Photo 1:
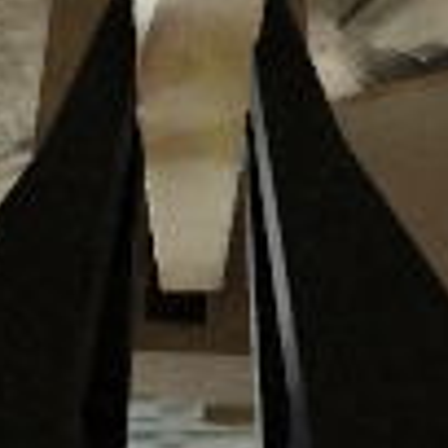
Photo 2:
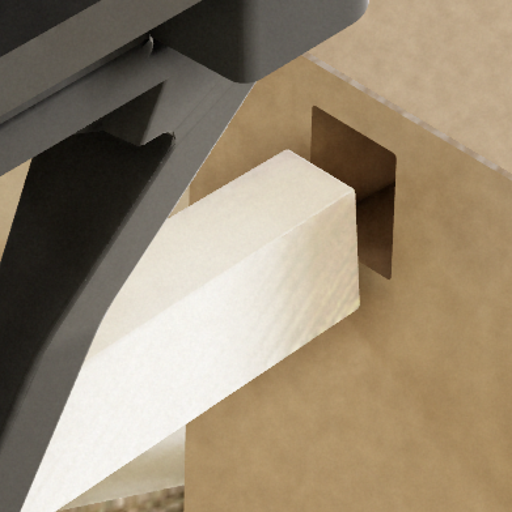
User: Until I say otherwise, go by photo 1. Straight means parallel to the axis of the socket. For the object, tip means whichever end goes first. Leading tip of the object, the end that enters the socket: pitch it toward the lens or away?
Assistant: Away
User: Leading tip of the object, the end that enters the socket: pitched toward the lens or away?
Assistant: Toward the lens
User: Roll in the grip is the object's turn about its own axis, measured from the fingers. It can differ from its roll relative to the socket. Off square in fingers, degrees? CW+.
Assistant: -2°
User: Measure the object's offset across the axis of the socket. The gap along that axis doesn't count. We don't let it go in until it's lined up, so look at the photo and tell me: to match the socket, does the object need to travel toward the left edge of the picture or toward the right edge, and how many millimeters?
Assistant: Toward the left edge, 2.0 mm
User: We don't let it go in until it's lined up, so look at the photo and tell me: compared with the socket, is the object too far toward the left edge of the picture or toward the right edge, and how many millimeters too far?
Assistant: Toward the right edge, 2.0 mm
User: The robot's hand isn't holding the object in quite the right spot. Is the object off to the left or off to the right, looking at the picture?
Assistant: It's off to the right.
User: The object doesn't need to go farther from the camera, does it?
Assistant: No, it doesn't.
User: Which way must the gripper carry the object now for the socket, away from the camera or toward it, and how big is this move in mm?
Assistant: Toward the camera, 5.0 mm.
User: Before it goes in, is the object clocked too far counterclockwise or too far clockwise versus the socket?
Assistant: counterclockwise
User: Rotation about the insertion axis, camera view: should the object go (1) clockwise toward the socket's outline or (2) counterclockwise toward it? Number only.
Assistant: 1
